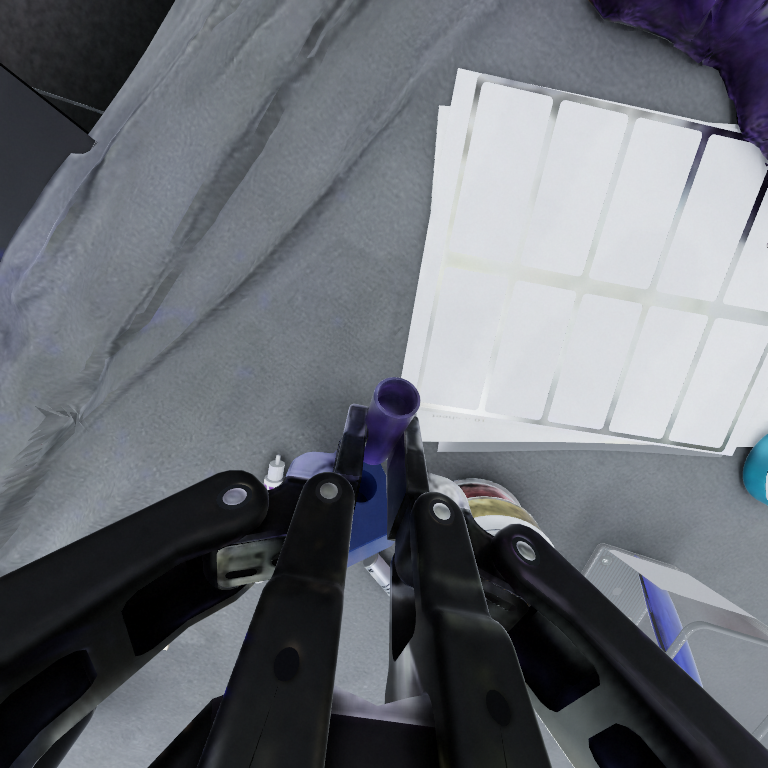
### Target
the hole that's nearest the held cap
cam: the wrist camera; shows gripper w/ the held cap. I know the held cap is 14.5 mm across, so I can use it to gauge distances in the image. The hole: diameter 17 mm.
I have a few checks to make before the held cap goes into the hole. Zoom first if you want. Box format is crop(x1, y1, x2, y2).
crop(240, 290, 480, 530)
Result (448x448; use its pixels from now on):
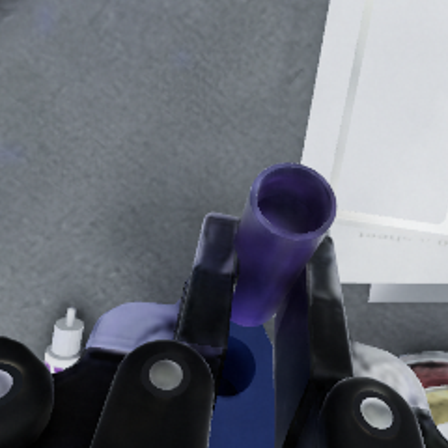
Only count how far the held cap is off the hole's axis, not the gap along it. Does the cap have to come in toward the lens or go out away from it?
in
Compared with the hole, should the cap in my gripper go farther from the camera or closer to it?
It should go closer to the camera.
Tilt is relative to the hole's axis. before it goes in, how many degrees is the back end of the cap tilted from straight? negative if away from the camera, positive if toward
+11.2°
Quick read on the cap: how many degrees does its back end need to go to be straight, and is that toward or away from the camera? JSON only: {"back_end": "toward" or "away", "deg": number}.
{"back_end": "away", "deg": 11.2}
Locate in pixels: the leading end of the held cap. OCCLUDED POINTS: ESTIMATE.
(248, 295)
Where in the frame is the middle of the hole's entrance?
(224, 364)
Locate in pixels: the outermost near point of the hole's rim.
(214, 395)
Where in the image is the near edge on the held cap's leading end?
(238, 325)
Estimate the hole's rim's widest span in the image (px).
63 px
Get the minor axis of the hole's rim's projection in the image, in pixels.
60 px
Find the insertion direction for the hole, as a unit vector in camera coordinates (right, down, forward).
[-0.20, 0.68, 0.70]
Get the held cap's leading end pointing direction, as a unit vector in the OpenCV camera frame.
[-0.19, 0.53, 0.83]
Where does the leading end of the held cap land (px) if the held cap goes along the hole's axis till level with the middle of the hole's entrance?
(227, 358)
